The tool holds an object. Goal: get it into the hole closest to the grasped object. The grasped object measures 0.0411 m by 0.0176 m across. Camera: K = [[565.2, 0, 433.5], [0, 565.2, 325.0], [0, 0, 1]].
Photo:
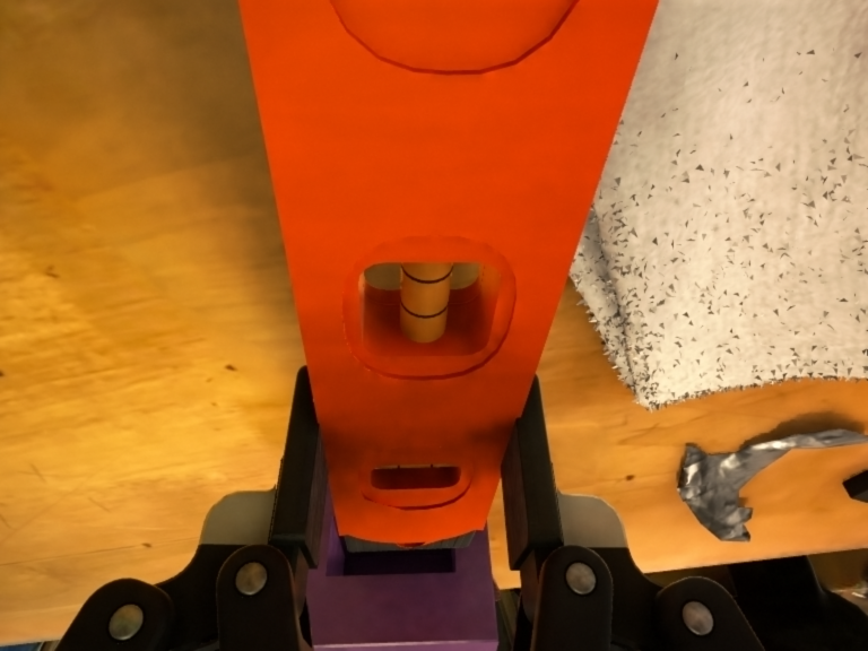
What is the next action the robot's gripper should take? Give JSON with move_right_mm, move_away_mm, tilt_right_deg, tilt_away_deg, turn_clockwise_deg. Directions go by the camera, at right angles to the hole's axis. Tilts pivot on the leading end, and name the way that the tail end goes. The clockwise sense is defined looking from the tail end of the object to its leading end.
{"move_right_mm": -5.7, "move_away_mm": 5.2, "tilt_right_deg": -3, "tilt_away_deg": 3, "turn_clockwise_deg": 2}
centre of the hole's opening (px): (392, 543)
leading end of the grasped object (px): (408, 538)
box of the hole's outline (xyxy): [325, 512, 457, 576]
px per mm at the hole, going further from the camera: 2.8
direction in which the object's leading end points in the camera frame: [-0.06, 0.65, 0.76]
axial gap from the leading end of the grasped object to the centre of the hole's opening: 14 mm
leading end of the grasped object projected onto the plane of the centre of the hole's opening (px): (410, 555)
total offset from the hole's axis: 8 mm
